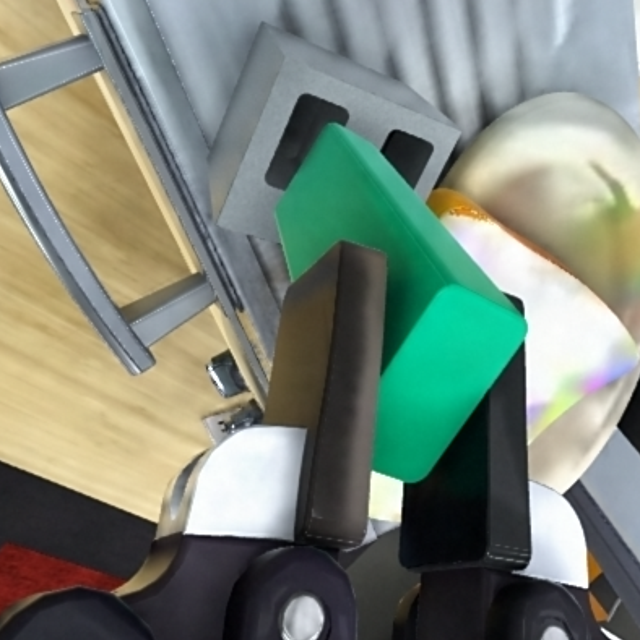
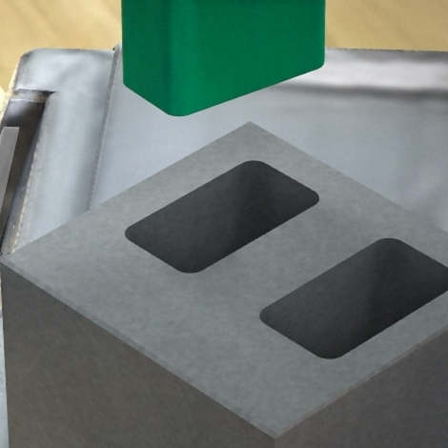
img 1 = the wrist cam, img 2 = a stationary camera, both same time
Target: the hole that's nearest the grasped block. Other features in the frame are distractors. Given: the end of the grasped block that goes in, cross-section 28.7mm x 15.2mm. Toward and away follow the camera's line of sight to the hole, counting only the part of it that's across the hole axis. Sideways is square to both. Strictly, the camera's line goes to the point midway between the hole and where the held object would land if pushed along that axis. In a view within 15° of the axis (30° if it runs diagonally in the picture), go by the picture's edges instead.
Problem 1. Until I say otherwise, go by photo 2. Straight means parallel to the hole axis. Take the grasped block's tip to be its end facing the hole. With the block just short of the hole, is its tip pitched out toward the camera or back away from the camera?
Out toward the camera

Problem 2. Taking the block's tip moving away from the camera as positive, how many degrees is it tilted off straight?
-5°

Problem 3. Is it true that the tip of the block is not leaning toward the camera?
No

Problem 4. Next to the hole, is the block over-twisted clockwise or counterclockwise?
clockwise

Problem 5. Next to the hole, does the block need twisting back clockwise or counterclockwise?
counterclockwise
